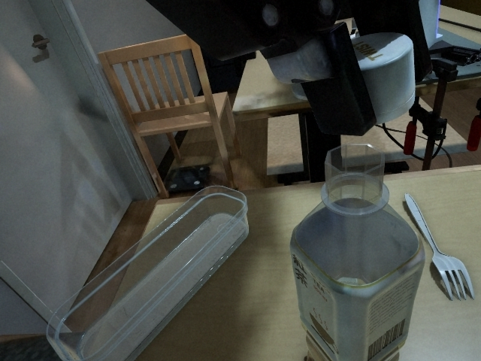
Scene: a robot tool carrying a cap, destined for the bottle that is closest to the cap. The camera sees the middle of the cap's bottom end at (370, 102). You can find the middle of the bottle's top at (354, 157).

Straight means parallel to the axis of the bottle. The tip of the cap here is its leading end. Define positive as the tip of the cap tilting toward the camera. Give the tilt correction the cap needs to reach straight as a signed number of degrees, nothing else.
8

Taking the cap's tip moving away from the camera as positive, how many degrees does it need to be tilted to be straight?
-8°

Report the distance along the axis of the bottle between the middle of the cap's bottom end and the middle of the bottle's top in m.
0.0249 m

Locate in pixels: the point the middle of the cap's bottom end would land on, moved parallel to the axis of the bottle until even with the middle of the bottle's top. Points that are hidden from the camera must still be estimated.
(367, 154)

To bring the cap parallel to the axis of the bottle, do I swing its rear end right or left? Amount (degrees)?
right, 6°

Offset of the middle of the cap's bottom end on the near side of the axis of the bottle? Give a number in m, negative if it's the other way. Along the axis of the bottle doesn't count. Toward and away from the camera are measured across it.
-0.0023

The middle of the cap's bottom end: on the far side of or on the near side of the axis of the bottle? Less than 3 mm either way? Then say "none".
none

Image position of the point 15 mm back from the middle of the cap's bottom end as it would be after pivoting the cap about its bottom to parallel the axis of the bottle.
(372, 64)

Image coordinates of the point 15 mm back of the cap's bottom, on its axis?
(367, 67)

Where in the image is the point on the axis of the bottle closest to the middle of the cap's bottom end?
(355, 105)
